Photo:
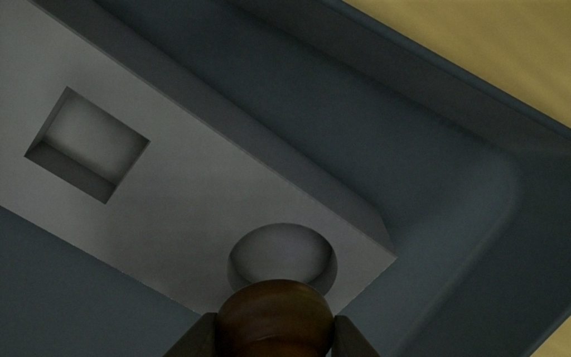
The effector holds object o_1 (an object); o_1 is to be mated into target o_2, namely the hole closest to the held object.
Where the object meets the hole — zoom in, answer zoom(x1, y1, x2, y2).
zoom(160, 127, 390, 357)
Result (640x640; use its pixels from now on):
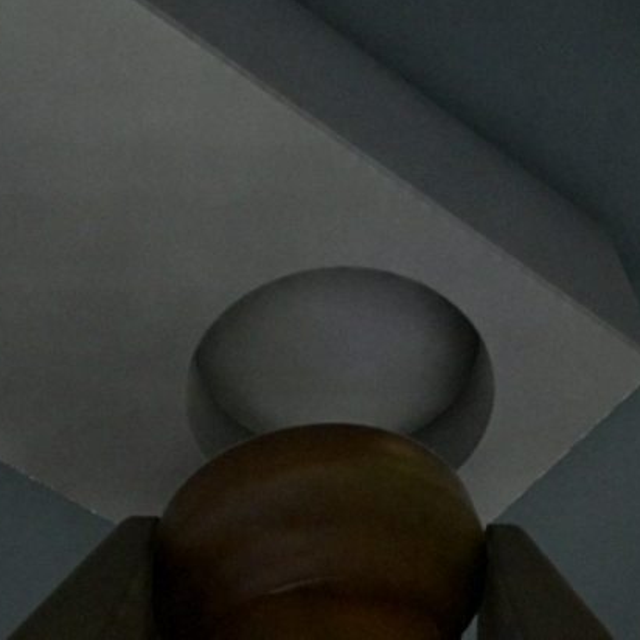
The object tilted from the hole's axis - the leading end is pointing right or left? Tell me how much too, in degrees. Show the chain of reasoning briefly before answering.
Leading end at (315, 533)
10 mm back along its center line: (327, 630)
If it were straight, that would be at (317, 621)
The difference has a component of 9.6 px right
At about 12.31 px/mm, that's 9.6 / 12.31 = 0.8 mm
Its tail end leans asin(0.8 / 10) = 5° that way, so its leading end points left
Answer: 5° left
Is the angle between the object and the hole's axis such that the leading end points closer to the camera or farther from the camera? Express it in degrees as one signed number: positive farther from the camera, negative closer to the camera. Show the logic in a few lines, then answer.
If it were straight, the object would be seen about 43° from end-on
It's seen about 50° from end-on
Its tail end leans 50 - 43 = 7° farther from the camera, so its leading end points closer to the camera
Answer: -7
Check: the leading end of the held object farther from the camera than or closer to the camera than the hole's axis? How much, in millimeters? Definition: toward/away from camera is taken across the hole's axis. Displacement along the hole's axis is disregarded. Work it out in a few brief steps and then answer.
Leading end at (315, 533), hole at (340, 398)
Gap along the axis ≈ 18.8 mm
Pushed straight in, it lands at (311, 399)
Its miss has a component of 0.1 px farther from the camera
Scale that way ≈ 8.0 px/mm
Offset = 0.1 / 8.0 = 0.0 mm
Answer: 0.0 mm
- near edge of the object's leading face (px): (310, 418)
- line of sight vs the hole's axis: 38°
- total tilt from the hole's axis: 8°
